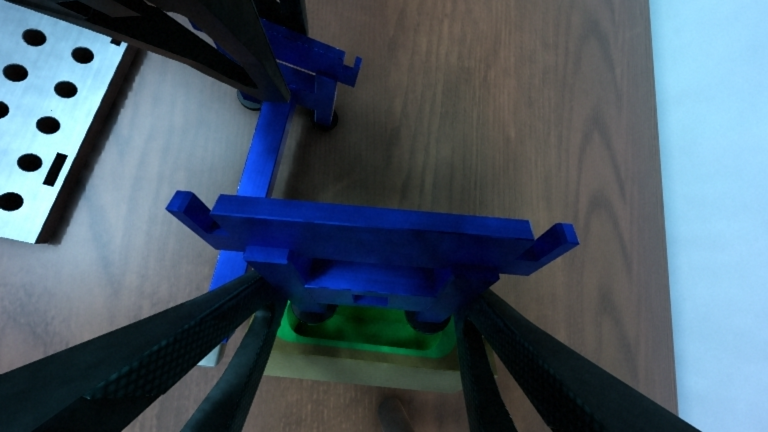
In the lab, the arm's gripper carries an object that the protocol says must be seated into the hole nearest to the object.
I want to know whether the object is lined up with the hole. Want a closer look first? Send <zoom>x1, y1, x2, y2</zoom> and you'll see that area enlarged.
<zoom>190, 70, 480, 360</zoom>
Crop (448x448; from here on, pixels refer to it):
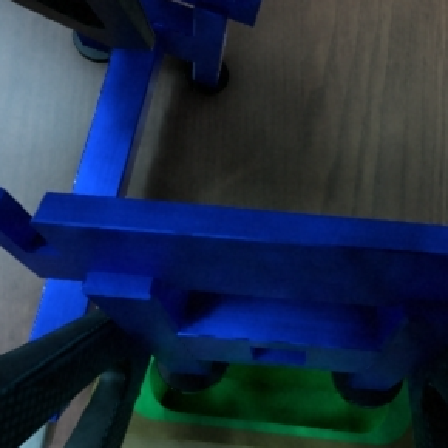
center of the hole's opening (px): [274, 380]
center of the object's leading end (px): [280, 363]
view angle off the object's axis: 12°
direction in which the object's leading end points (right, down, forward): [-0.05, 0.53, 0.85]
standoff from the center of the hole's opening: 9.5 mm
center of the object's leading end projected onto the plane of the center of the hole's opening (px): [276, 374]
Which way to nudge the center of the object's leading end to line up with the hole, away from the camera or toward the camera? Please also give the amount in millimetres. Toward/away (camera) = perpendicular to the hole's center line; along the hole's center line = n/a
2.1 mm toward
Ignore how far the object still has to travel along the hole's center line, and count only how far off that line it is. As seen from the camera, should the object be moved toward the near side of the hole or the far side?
near
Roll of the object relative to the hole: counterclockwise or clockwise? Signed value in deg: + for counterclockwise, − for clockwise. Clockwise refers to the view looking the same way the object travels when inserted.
0
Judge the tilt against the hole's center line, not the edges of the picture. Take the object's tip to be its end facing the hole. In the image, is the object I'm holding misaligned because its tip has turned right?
Yes
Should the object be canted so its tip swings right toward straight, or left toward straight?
Left
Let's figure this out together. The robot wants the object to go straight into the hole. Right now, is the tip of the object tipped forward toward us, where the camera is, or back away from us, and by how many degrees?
Back away from us, 12 degrees.
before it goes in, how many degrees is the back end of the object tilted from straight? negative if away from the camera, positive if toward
+12°
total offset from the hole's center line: 2.1 mm
